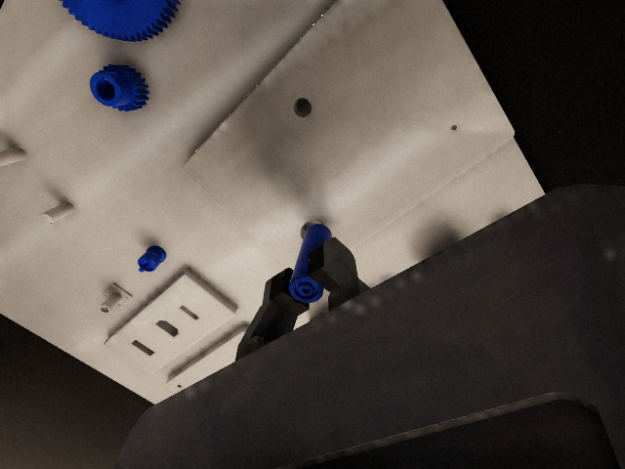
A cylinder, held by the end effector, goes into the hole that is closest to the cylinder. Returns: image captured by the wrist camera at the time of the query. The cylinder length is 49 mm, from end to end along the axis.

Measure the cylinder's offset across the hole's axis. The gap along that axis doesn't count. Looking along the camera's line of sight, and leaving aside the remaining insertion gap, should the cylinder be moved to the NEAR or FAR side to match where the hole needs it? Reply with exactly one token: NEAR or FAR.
FAR

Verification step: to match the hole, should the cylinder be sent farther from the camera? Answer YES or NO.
YES

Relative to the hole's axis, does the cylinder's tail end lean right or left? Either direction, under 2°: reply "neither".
left

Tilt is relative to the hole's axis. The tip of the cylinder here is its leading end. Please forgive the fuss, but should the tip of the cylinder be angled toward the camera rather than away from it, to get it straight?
No
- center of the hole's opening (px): (313, 233)
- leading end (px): (318, 235)
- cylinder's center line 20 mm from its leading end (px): (314, 254)
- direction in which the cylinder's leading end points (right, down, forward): [0.14, -0.51, 0.85]
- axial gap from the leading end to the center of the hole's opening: 8 mm
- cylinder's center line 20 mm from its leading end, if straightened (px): (317, 253)
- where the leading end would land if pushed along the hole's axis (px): (319, 228)
